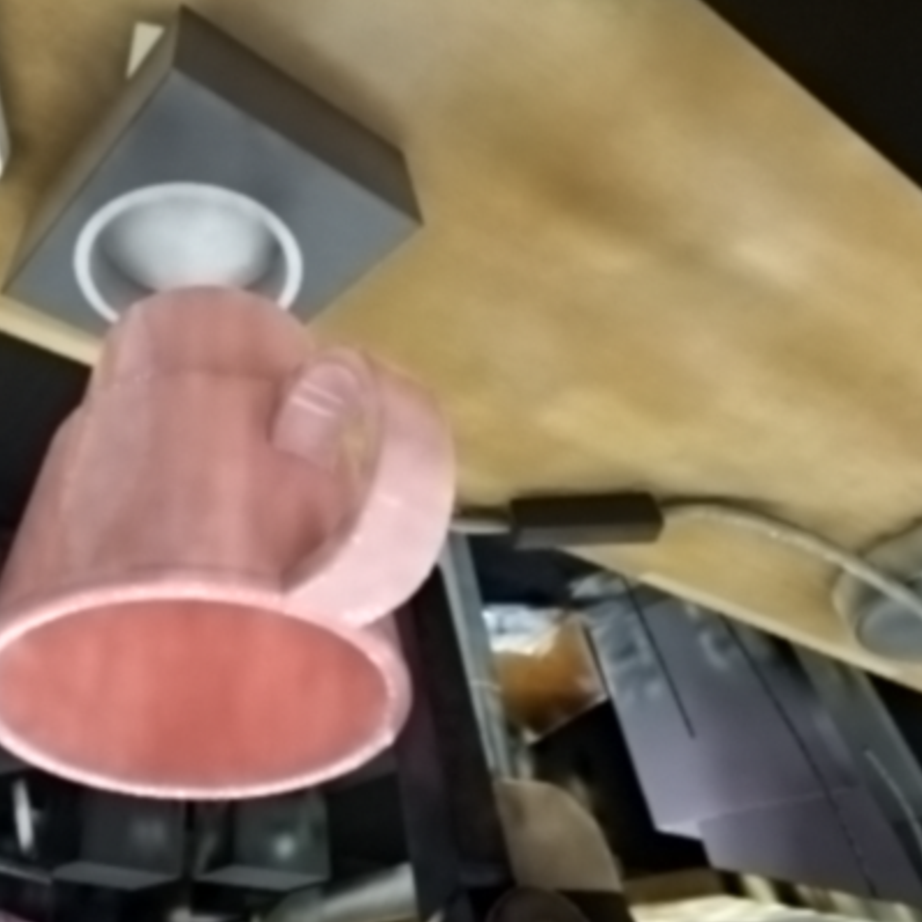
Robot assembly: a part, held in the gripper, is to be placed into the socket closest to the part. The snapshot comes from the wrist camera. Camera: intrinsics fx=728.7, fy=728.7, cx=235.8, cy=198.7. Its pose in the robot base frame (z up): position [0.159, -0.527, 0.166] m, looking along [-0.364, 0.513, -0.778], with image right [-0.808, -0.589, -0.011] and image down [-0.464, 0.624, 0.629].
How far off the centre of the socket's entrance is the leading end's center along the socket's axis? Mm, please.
34.9 mm

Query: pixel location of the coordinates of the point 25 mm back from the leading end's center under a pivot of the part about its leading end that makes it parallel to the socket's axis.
(203, 473)

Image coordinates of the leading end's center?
(209, 366)

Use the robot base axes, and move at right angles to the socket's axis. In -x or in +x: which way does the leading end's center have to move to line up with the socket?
+x

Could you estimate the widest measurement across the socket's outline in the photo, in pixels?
200 px

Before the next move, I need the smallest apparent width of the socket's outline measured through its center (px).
143 px

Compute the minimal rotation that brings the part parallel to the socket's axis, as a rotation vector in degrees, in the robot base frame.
[-5, -4, 0]

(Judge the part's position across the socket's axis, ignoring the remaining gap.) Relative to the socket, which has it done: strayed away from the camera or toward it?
toward

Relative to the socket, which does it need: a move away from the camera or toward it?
away

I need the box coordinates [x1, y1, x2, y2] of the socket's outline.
[87, 194, 287, 338]

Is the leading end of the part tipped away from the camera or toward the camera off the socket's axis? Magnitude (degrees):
Away, 6.4 degrees

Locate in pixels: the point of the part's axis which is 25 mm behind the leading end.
(203, 464)

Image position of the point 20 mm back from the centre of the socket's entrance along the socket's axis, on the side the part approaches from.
(183, 332)

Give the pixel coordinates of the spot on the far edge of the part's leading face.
(202, 439)

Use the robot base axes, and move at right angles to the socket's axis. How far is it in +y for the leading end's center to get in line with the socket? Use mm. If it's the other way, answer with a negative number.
9.0

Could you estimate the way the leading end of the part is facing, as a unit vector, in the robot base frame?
[-0.07, 0.09, -0.99]

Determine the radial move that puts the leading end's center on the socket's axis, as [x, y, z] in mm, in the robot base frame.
[1.9, 9.0, 0.0]

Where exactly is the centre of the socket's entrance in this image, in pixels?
(188, 272)

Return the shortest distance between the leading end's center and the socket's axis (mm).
9.2 mm
